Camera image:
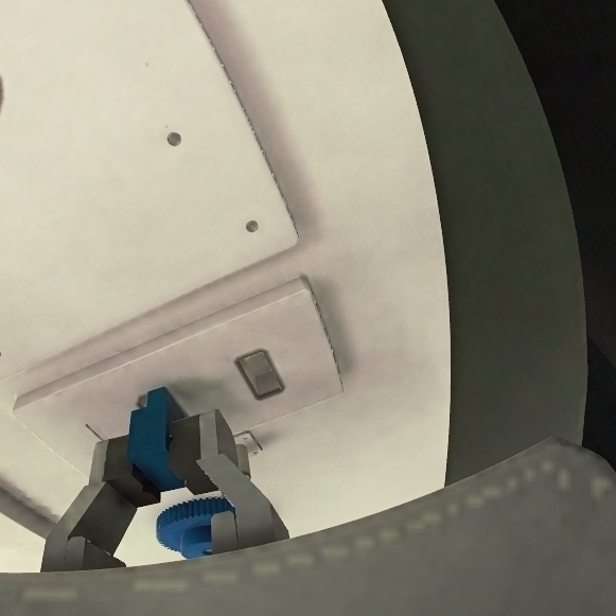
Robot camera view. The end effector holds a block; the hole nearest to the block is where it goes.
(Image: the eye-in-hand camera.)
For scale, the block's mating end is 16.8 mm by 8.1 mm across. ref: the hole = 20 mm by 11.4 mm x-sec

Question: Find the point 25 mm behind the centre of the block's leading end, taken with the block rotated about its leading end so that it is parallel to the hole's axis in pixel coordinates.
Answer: (163, 469)

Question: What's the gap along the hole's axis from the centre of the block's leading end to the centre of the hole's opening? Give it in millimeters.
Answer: 6.5 mm

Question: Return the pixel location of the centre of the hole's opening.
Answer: (163, 412)

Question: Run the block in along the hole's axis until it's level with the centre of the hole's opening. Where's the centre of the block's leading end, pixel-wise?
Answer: (165, 391)

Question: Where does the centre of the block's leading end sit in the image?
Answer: (164, 405)

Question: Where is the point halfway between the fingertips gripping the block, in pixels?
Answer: (165, 434)

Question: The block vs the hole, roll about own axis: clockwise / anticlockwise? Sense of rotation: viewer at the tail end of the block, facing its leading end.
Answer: Clockwise

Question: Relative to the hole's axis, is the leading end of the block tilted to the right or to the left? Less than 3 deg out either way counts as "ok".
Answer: ok

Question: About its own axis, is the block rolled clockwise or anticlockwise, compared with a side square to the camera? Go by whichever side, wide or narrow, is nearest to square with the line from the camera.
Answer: Anticlockwise

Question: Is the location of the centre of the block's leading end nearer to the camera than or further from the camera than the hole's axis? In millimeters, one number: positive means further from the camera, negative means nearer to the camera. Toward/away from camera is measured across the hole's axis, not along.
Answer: -10.7

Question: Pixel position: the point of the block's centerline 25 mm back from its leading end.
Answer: (162, 469)

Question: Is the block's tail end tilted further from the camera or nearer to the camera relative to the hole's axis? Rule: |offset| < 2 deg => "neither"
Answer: neither

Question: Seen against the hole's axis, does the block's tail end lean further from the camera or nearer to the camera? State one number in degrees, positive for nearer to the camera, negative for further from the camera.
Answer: 0.0

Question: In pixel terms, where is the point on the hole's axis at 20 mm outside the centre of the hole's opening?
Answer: (162, 458)

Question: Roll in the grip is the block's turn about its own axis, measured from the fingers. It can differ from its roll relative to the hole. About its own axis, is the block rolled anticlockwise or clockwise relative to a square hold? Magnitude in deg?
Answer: Anticlockwise, 0.2 deg
